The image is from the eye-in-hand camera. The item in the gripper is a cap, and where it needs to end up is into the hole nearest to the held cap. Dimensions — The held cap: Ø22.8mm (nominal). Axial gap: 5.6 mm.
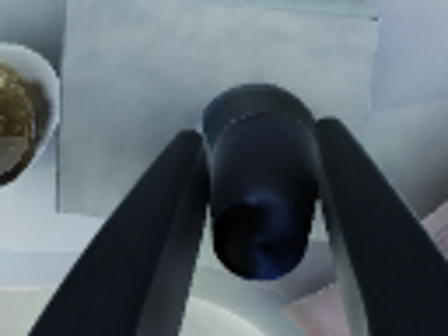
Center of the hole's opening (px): (256, 145)
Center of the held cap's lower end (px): (266, 162)
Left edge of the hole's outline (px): (193, 139)
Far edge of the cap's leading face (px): (261, 211)
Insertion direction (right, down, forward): [0.02, -0.16, 0.99]
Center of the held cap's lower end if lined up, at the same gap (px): (256, 152)
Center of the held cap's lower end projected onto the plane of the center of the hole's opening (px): (266, 154)
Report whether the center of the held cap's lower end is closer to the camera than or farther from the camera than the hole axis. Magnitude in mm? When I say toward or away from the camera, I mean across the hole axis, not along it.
1.9 mm farther
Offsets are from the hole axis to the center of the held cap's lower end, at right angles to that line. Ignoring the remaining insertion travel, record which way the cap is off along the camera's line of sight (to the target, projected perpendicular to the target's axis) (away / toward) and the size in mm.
Away, 1.9 mm
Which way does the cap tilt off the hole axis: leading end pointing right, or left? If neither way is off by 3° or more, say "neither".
neither
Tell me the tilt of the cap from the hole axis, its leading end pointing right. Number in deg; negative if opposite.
0
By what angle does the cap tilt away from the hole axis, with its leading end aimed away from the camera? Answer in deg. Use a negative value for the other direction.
-7
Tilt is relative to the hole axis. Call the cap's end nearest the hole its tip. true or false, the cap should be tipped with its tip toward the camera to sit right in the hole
false
